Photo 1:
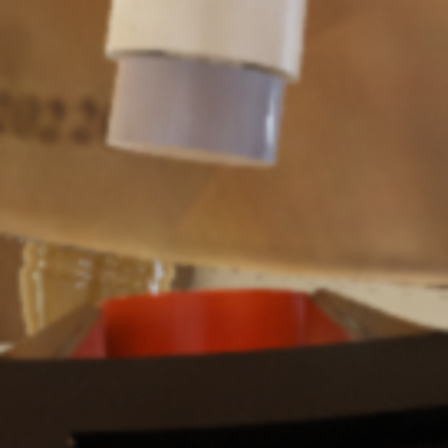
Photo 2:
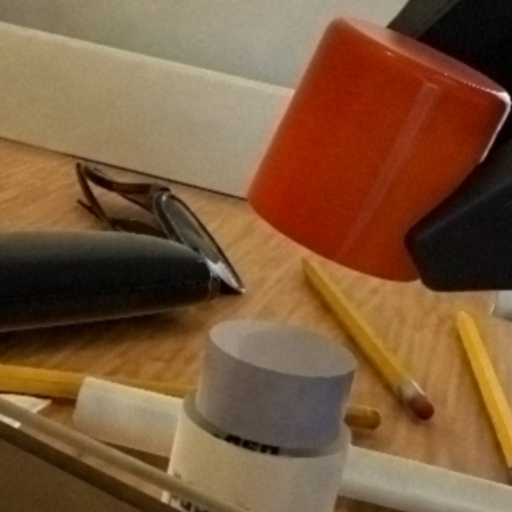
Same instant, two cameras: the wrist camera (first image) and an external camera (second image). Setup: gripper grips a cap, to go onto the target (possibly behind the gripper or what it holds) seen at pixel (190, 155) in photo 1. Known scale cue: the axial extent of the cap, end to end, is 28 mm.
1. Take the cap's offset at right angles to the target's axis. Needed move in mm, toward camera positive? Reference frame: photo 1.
-1 mm

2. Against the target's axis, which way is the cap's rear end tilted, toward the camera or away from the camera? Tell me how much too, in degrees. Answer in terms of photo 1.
Toward, 8°

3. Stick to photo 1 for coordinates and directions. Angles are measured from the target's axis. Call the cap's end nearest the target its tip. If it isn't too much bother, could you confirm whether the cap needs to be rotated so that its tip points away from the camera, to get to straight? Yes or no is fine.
No

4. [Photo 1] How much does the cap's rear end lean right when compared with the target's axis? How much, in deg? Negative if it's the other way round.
10

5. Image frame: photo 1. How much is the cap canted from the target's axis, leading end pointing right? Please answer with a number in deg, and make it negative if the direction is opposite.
-10
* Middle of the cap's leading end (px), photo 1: (204, 300)
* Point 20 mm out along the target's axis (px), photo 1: (168, 305)
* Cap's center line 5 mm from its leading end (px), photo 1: (205, 338)
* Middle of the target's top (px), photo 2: (282, 346)
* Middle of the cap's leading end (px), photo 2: (333, 234)
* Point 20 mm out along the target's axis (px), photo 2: (311, 215)
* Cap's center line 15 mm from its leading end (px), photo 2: (380, 137)
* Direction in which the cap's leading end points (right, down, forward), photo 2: [-0.39, 0.86, 0.31]
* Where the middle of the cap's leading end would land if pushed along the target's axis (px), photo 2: (305, 358)
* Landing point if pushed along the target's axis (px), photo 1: (224, 159)
